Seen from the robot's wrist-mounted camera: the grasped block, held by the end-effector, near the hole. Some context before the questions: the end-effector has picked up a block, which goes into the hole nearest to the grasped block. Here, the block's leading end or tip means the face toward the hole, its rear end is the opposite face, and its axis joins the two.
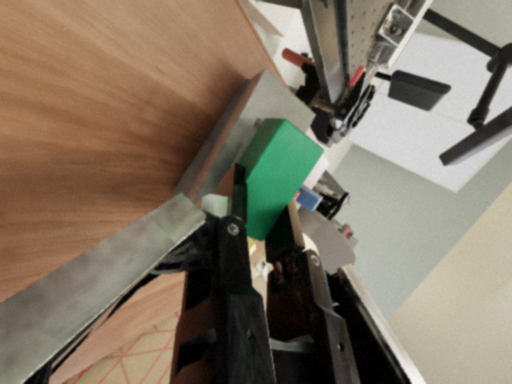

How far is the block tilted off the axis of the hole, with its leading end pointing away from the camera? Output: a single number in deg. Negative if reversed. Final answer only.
+3
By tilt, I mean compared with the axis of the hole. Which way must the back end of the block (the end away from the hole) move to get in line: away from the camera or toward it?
Away from the camera
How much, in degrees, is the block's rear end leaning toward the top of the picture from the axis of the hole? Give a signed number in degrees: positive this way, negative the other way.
-8
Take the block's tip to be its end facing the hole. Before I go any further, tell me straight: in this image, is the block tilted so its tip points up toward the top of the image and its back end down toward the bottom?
Yes
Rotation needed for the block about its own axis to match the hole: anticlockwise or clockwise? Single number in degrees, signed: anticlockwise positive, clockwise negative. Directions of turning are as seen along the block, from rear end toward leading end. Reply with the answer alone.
0
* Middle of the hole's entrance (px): (253, 170)
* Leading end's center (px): (256, 172)
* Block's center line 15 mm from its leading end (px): (264, 179)
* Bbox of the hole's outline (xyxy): [211, 116, 291, 218]
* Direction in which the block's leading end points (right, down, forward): [-0.27, -0.35, 0.89]
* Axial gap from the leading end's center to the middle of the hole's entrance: 7 mm
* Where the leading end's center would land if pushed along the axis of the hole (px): (252, 170)
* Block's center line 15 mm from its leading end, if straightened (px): (267, 176)
